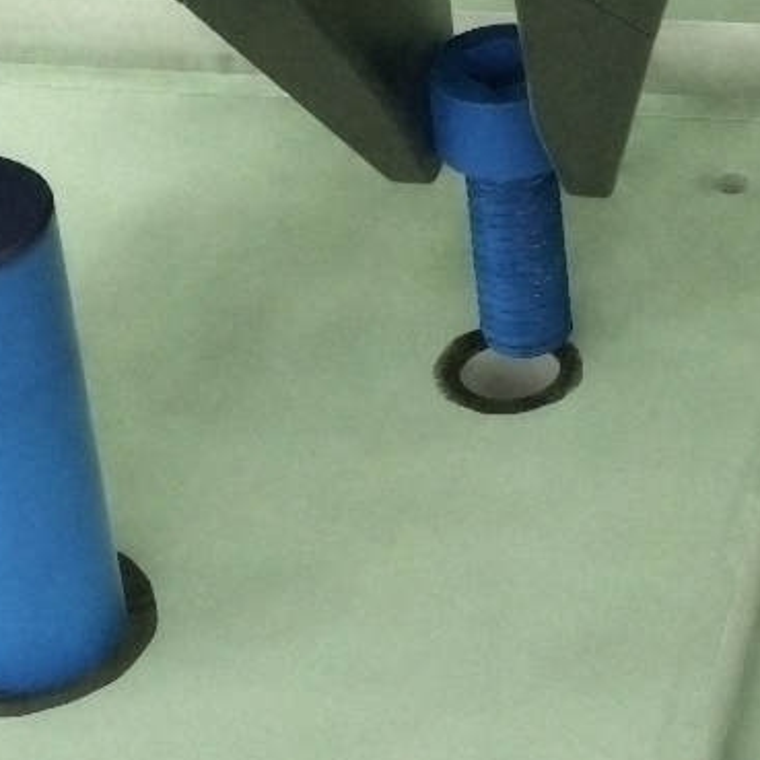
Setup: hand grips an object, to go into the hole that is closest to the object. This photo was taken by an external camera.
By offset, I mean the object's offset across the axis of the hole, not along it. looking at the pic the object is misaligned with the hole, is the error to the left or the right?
to the right

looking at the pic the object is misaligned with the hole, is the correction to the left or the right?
to the left

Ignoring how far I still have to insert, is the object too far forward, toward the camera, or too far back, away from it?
It's too far back.
